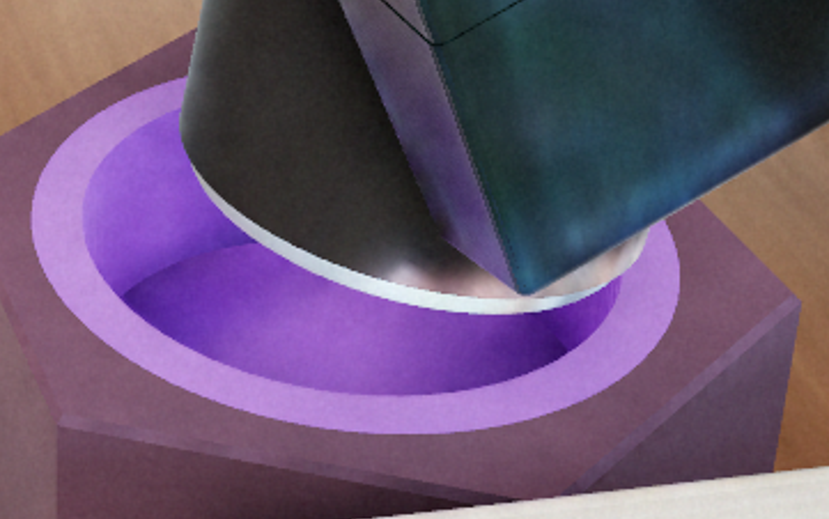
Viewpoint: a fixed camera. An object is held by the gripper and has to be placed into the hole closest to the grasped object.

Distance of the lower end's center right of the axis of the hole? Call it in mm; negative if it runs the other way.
3.7

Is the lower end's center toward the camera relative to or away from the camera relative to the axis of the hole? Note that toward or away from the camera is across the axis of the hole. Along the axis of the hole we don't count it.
Toward

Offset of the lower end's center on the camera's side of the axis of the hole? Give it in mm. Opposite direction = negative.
1.7

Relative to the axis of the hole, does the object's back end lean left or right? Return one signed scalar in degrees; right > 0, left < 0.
8

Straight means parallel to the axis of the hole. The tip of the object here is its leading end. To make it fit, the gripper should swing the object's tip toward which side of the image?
Right

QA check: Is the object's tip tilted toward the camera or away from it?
The tip is tilted 5° toward the camera.
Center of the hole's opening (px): (345, 224)
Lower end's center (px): (400, 196)
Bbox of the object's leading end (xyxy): [184, 89, 626, 324]
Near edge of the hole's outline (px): (330, 391)
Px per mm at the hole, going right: 14.2
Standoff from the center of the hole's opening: 4.1 mm
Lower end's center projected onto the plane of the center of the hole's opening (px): (396, 244)
